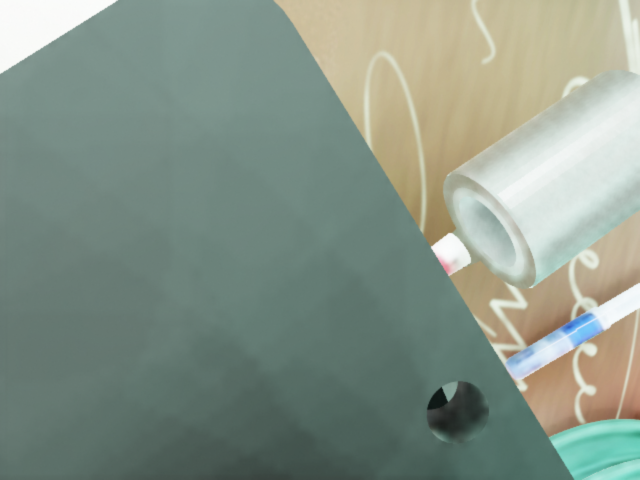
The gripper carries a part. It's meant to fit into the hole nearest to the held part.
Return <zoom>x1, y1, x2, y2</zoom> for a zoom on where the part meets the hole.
<zoom>420, 160, 560, 300</zoom>
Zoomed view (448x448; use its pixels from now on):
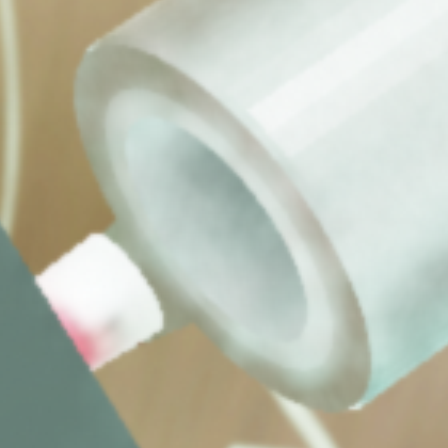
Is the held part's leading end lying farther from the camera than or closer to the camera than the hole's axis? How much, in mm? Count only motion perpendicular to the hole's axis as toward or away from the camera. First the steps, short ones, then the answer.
Leading end at x=126, y=282, hole at x=213, y=230
Gap along the axis ≈ 5.9 mm
Pushed straight in, it lands at x=190, y=237
Its miss has a component of 22.5 px farther from the camera
Scale that way ≈ 5.26 px/mm
Offset = 22.5 / 5.26 = 4.3 mm
=> farther, 4.3 mm
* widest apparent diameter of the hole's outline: 272 px
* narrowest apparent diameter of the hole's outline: 102 px
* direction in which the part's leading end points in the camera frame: [0.83, -0.55, 0.11]
